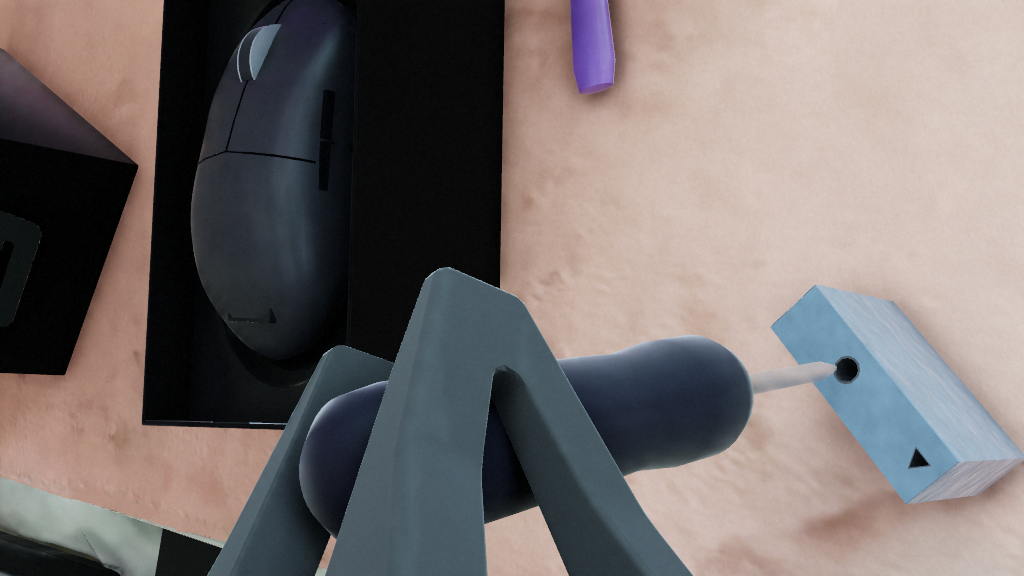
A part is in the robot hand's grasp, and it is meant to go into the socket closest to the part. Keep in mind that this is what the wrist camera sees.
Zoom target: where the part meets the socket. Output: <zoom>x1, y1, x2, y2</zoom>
<zoom>740, 290, 900, 450</zoom>
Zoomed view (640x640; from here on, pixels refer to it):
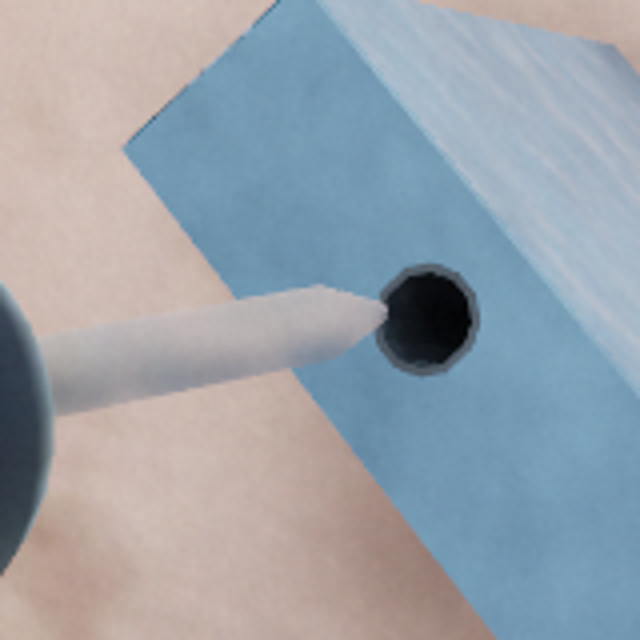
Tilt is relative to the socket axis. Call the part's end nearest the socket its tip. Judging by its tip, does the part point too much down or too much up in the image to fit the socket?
up
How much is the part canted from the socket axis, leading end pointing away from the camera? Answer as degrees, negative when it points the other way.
2.2
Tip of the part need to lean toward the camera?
Yes
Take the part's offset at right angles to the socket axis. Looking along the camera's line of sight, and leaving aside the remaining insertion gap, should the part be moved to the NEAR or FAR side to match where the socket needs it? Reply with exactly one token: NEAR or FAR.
FAR
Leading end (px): [377, 312]
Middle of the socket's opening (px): [425, 319]
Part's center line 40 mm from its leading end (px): [25, 389]
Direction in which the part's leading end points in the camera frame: [0.63, -0.03, 0.78]
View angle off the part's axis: 23.6°
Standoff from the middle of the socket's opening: 14.8 mm
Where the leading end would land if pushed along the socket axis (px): [493, 323]
